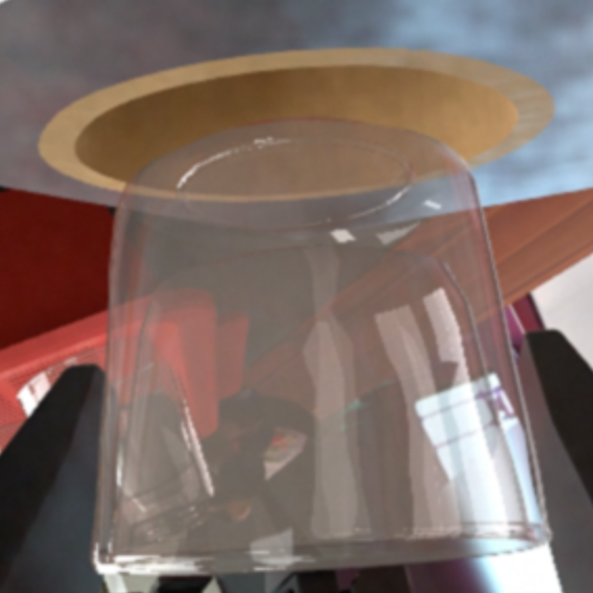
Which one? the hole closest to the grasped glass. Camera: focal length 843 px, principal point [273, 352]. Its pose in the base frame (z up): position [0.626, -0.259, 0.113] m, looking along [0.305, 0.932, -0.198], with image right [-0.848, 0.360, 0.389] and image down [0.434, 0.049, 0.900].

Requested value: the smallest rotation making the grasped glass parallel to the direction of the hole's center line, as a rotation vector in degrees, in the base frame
[-8, 2, 3]
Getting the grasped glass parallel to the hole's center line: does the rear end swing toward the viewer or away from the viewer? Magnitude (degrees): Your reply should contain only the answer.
9 degrees away
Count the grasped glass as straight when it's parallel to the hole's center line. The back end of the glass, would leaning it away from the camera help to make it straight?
Yes
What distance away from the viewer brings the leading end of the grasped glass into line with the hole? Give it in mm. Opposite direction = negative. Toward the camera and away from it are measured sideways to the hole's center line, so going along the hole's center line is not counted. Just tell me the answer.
-2.5
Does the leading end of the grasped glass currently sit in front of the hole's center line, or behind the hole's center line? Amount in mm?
2.5 mm behind
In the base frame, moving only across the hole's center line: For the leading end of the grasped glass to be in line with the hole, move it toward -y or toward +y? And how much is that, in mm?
2.4 mm -y
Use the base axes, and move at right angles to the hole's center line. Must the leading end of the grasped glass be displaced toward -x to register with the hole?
Yes
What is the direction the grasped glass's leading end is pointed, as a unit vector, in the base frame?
[-0.33, 0.11, -0.94]
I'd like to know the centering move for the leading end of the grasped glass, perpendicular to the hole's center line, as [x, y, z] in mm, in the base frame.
[-0.6, -2.4, 0.4]
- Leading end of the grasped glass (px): [298, 184]
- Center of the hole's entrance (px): [295, 147]
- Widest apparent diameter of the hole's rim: 445 px
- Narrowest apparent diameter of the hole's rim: 126 px
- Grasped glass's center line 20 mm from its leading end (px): [306, 332]
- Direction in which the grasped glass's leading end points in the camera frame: [-0.04, -0.98, 0.19]
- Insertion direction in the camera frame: [-0.06, -1.00, 0.03]
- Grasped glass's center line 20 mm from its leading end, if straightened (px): [307, 335]
